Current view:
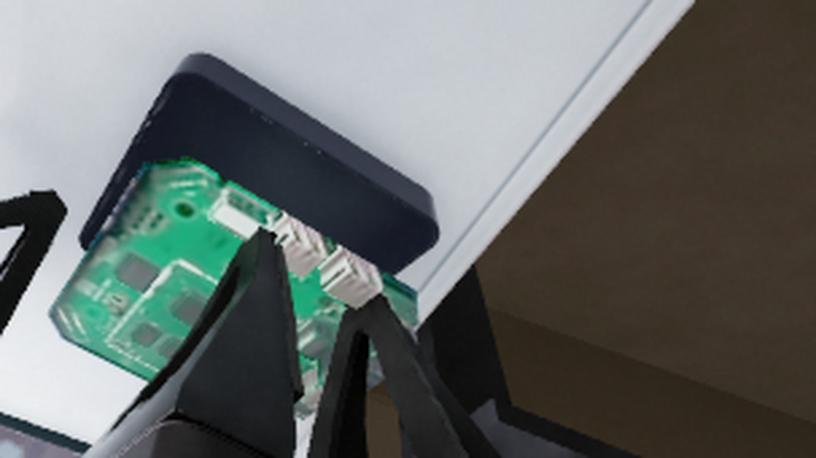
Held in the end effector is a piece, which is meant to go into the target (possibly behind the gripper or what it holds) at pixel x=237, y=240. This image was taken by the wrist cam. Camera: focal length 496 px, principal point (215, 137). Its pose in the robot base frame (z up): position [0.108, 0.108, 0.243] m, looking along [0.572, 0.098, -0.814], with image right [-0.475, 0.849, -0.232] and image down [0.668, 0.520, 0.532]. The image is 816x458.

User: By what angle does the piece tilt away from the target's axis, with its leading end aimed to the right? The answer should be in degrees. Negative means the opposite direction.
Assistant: -4
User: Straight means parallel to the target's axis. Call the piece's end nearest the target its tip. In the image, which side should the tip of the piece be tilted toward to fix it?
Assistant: Right
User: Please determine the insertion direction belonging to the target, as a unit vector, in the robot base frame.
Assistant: [0.00, 0.00, -1.00]
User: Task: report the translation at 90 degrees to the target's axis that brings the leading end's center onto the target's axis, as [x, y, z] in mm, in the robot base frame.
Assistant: [-6.6, -3.4, 0.0]
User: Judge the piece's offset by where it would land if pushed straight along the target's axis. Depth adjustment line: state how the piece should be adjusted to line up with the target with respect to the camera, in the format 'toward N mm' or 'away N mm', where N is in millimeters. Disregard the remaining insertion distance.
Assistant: toward 7.4 mm
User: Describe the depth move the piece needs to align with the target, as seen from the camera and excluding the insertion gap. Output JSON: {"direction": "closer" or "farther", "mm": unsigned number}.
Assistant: {"direction": "closer", "mm": 7.4}
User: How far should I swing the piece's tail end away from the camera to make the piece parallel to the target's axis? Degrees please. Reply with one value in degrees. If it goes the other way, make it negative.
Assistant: +3
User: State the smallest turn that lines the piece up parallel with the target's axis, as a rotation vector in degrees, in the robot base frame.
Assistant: [3, 5, 0]
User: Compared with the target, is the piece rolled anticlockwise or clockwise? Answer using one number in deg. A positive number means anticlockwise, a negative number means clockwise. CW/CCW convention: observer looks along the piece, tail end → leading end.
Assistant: -1
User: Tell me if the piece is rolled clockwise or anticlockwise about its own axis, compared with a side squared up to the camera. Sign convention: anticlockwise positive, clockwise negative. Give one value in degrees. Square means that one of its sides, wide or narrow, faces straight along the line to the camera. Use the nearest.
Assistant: -24
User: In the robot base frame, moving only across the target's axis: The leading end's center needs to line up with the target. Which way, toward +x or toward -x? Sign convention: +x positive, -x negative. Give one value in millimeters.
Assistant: -6.6
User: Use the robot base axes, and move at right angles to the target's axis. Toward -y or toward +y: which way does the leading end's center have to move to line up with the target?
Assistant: -y
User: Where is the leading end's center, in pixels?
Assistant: (219, 315)
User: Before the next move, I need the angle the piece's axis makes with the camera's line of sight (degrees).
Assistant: 51 degrees
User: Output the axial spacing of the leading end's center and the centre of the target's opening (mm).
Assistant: 30.3 mm
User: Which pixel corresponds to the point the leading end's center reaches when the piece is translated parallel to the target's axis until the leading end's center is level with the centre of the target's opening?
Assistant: (236, 253)
